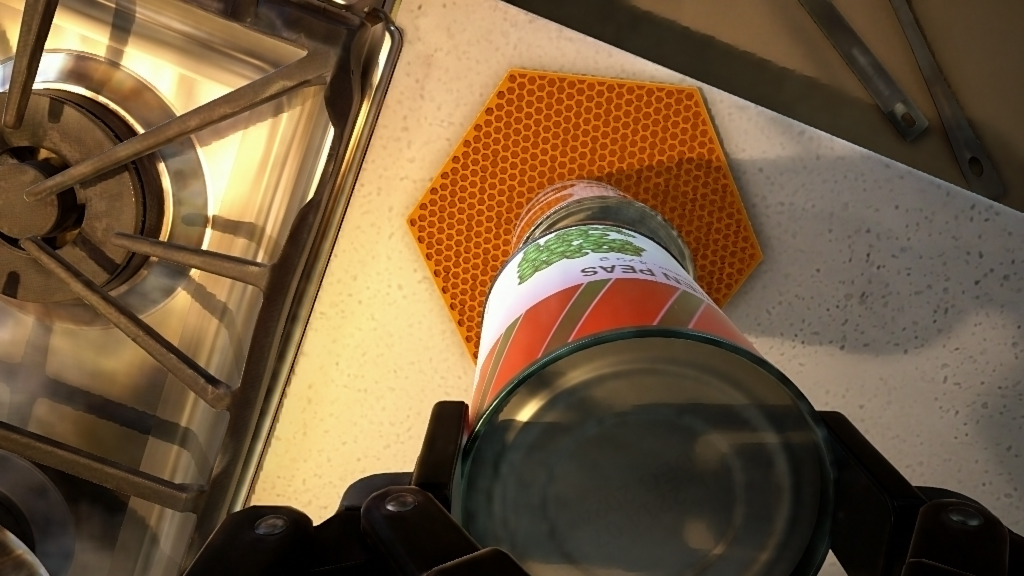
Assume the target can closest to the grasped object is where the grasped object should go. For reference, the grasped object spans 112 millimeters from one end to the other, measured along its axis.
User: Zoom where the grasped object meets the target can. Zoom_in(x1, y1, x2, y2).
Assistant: zoom_in(280, 26, 830, 576)
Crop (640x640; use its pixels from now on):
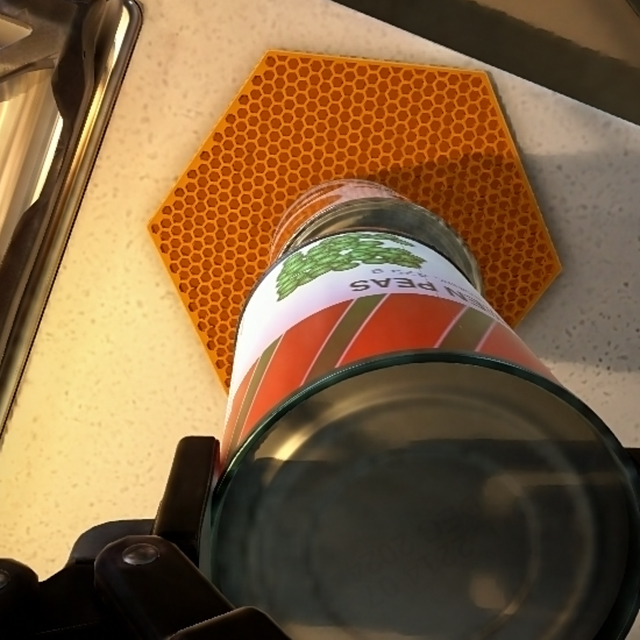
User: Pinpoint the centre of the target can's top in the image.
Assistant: (374, 307)
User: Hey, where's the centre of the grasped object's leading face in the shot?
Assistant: (361, 353)
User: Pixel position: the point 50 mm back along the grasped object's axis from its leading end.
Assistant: (381, 420)
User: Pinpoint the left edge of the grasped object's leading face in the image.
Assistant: (233, 352)
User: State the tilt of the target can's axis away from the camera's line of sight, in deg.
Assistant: 13°
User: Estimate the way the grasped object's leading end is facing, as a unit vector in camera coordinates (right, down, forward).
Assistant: [0.01, -0.26, 0.96]
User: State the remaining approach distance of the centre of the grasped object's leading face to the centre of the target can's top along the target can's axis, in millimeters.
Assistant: Hard to tell when looking along the axis: about 30 to 60 mm. A look from the side would settle it.
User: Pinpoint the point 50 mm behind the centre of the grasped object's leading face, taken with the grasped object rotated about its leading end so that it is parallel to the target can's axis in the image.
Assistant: (380, 407)
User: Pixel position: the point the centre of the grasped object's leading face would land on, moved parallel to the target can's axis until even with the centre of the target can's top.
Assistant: (351, 324)
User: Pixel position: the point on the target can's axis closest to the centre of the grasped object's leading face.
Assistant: (387, 333)
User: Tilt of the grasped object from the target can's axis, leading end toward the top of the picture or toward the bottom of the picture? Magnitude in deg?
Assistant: Up, 4°
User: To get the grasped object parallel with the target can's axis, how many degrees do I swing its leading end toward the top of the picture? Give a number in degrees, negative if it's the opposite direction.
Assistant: -4
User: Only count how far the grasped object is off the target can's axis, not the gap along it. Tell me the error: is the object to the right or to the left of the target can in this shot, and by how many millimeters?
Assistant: To the left, 7.6 millimeters
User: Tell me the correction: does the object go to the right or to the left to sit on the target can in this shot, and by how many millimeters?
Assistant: To the right, 7.6 millimeters
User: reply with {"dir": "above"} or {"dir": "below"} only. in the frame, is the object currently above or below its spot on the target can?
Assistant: {"dir": "below"}
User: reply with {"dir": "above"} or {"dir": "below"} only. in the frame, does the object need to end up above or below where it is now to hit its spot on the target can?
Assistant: {"dir": "above"}
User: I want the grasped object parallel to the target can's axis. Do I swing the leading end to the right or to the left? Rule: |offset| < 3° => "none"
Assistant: none
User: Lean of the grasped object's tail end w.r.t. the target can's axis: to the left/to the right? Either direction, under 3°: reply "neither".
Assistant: neither
